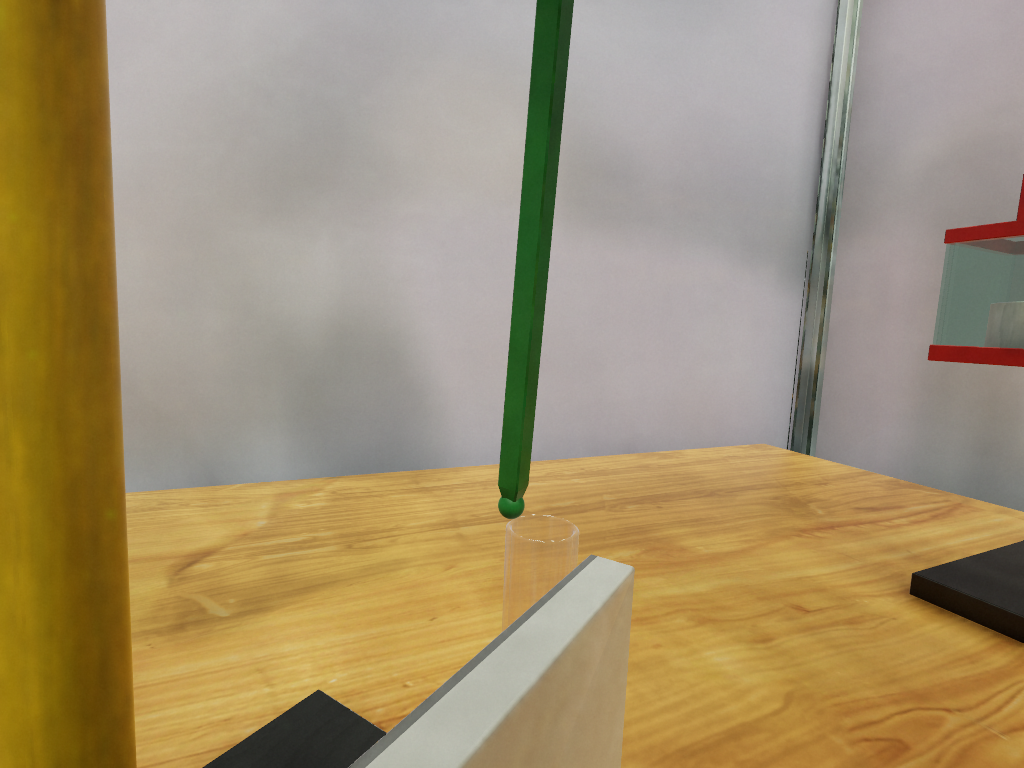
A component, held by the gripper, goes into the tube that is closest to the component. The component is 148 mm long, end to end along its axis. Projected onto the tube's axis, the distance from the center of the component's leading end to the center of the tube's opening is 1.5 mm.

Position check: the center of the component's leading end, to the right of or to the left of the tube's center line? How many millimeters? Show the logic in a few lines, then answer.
Leading end at (510, 517), tube at (542, 527)
Gap along the axis ≈ 1.5 mm
Pushed straight in, it lands at (509, 526)
Its miss has a component of 32.6 px to the left
Scale that way ≈ 5.82 px/mm
Offset = 32.6 / 5.82 = 5.6 mm
So: Left, 5.6 mm
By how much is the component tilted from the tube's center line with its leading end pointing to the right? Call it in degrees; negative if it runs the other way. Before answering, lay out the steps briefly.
Leading end at (510, 517)
50 mm back along its center line: (536, 212)
If it were straight, that would be at (523, 217)
The difference has a component of 14.1 px to the right
At about 6.43 px/mm, that's 14.1 / 6.43 = 2.2 mm
Its rear end leans asin(2.2 / 50) = 3° that way, so its leading end points to the left
So: -3
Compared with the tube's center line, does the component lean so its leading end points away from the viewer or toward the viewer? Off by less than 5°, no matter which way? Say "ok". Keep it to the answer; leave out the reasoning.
Away
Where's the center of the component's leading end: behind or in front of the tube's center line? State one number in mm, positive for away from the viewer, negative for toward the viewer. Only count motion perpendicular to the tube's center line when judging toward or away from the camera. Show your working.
Leading end at (510, 517), tube at (542, 527)
Gap along the axis ≈ 1.5 mm
Pushed straight in, it lands at (509, 526)
Its miss has a component of 1.0 px toward the viewer
Scale that way ≈ 2.25 px/mm
Offset = 1.0 / 2.25 = 0.4 mm
So: -0.4
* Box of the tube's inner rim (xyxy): [511, 515, 573, 539]
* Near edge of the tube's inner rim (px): (543, 539)
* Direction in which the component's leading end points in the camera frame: [-0.08, 0.97, 0.21]
